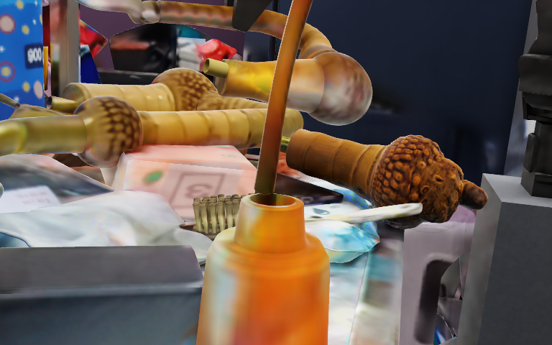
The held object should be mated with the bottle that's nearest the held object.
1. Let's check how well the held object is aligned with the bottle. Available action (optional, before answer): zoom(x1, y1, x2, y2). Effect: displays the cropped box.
zoom(200, 130, 320, 250)
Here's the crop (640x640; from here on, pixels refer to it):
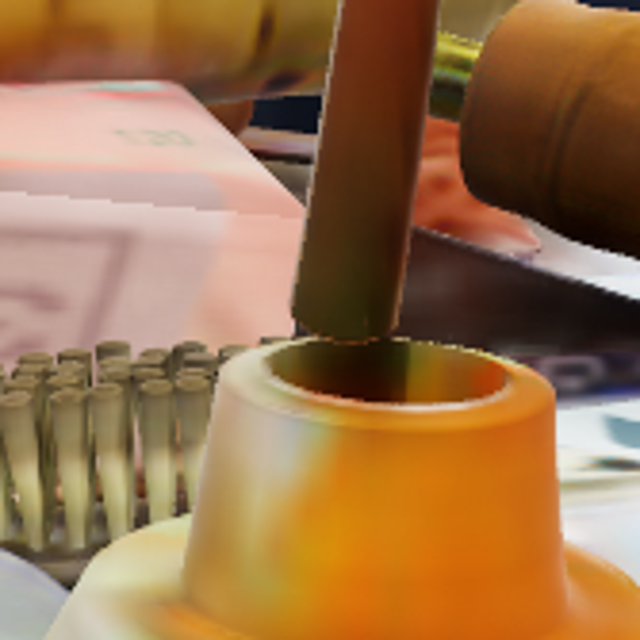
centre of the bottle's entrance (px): [388, 370]
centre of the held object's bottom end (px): [339, 329]
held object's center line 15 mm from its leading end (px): [389, 104]
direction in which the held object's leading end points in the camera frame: [-0.21, 0.93, 0.29]
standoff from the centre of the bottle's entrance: 1.2 mm
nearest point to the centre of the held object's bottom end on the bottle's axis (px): [390, 351]
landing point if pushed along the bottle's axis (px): [337, 348]
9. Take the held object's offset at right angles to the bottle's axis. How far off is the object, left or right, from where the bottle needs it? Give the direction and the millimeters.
3.3 mm left
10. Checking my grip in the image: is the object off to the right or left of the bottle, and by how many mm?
Left, 3.3 mm
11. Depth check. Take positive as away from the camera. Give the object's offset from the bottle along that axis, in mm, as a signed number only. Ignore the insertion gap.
+4.2
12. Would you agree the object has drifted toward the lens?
No
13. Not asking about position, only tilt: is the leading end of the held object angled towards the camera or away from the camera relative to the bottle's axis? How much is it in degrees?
4° away
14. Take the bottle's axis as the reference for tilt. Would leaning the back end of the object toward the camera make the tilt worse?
Yes
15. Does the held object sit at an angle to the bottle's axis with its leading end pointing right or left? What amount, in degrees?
8° left
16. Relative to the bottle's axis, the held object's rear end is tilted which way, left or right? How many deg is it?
8° right
